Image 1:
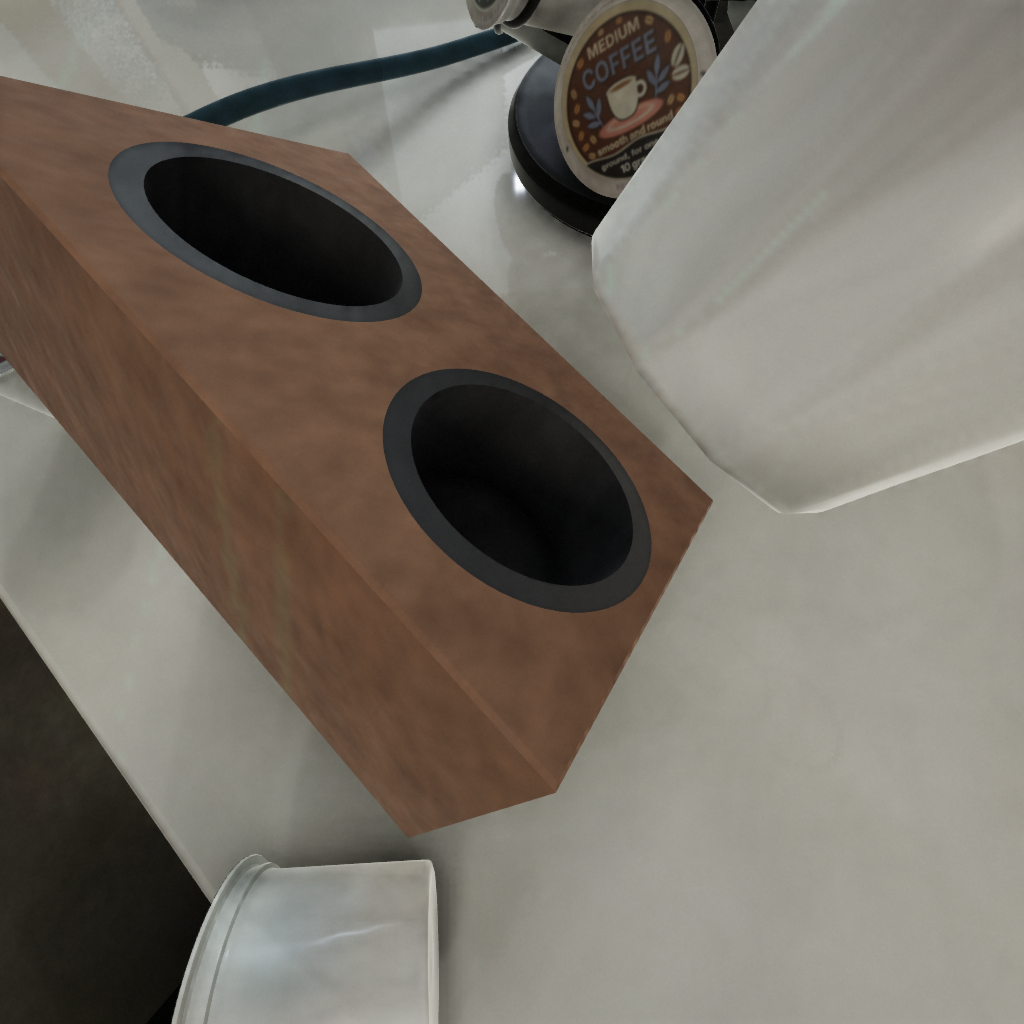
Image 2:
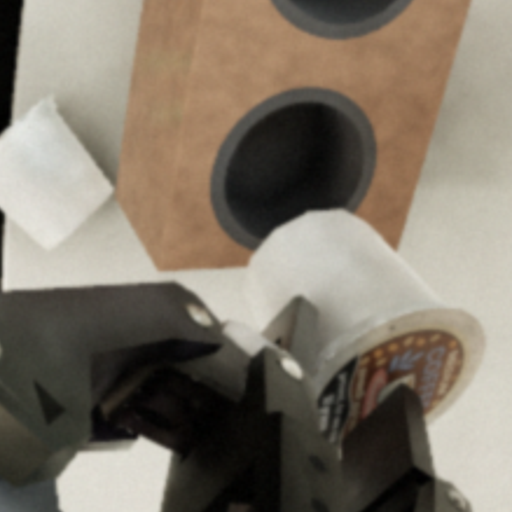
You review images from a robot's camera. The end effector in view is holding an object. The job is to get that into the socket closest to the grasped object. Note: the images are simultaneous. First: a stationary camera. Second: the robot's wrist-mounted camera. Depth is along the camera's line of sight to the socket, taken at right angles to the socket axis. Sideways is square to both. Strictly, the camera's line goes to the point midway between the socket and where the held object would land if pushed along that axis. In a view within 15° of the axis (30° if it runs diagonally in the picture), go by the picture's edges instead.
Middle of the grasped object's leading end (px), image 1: [707, 371]
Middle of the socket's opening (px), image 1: [532, 473]
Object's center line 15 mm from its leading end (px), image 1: [856, 257]
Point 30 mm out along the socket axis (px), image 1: [643, 335]
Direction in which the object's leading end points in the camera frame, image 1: [-0.59, 0.47, 0.66]
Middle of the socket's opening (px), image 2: [296, 174]
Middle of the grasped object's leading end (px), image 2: [308, 264]
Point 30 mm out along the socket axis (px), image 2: [345, 220]
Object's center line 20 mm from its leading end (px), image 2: [342, 315]
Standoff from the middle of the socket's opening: 35 mm
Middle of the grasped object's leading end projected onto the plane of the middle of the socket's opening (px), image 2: [255, 205]
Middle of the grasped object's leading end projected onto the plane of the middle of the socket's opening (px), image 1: [541, 541]
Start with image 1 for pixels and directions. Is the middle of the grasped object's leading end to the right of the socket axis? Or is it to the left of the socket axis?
Right
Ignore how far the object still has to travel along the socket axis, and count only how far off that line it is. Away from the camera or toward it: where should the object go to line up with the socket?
Away from it
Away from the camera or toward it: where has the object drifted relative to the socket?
Toward it
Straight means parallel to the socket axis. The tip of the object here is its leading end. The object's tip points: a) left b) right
a
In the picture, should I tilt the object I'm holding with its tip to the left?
No
